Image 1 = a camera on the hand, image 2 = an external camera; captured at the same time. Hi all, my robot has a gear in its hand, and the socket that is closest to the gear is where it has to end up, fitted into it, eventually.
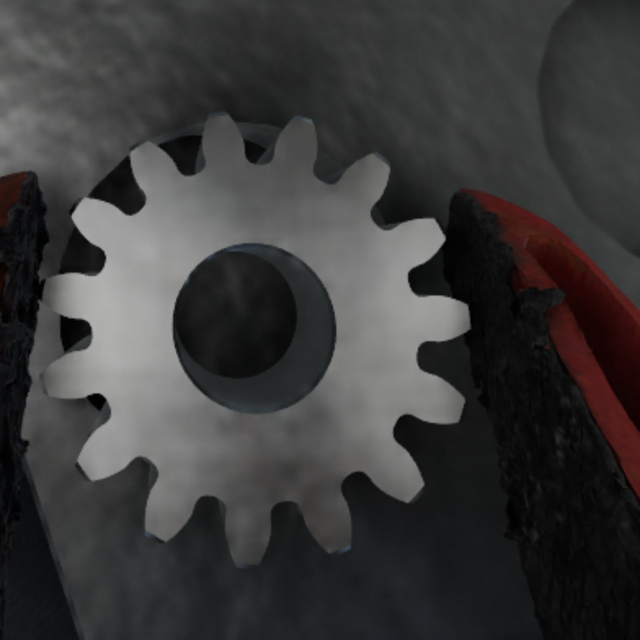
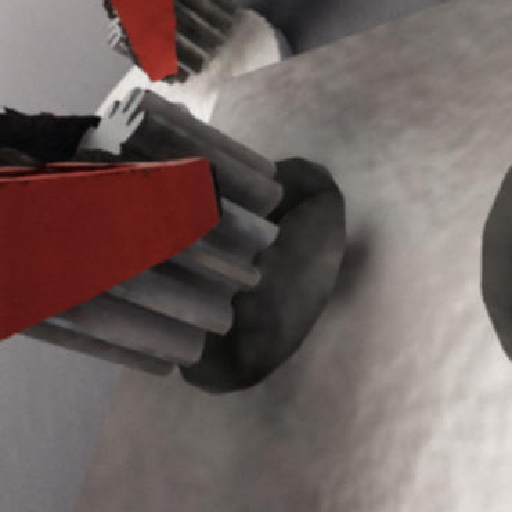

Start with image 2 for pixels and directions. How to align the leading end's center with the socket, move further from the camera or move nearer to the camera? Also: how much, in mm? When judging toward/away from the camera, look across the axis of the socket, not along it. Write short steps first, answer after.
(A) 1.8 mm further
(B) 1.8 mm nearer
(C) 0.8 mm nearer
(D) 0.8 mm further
Image 2: leading end at (209, 260), socket at (251, 267)
Image 1: leading end at (235, 313), socket at (234, 294)
Let g be the gap along the axis, d the offset away from image 2's camera, and s the offset downward in image 2
s ≈ 1.9 mm
In image 2 it looks 7.1 mm out along the axis: 0.82 g + 0.58 d - 0.01 s = 7.1
In image 1 it looks 0.3 mm out along the axis: 0.23 g - 0.95 d + 0.19 s = 0.3
Solving: g = 7.4 mm, d = 1.8 mm
So: B
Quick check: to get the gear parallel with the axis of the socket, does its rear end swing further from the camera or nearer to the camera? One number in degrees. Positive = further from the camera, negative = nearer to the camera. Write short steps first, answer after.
Leading end at (209, 260)
10 mm back along its center line: (158, 238)
If it were straight, that would be at (162, 240)
The difference has a component of 4.6 px further from the camera
At about 2.88 px/mm, that's 4.6 / 2.88 = 1.6 mm
Its rear end leans asin(1.6 / 10) = 9° that way, so its leading end points nearer to the camera
So: -9
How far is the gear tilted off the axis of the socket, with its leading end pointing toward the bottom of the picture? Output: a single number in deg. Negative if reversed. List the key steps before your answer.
Leading end at (209, 260)
10 mm back along its center line: (158, 238)
If it were straight, that would be at (162, 240)
The difference has a component of 0.8 px toward the top of the picture
At about 6.03 px/mm, that's 0.8 / 6.03 = 0.1 mm
Its rear end leans asin(0.1 / 10) = 1° that way, so its leading end points toward the bottom of the picture
So: 1
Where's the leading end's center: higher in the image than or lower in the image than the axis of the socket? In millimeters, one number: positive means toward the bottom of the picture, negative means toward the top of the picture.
1.9
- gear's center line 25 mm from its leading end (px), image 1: (253, 326)
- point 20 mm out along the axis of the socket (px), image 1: (276, 300)
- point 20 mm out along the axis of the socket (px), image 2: (159, 226)
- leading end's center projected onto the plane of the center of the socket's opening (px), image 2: (241, 274)
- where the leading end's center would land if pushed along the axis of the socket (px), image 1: (222, 310)
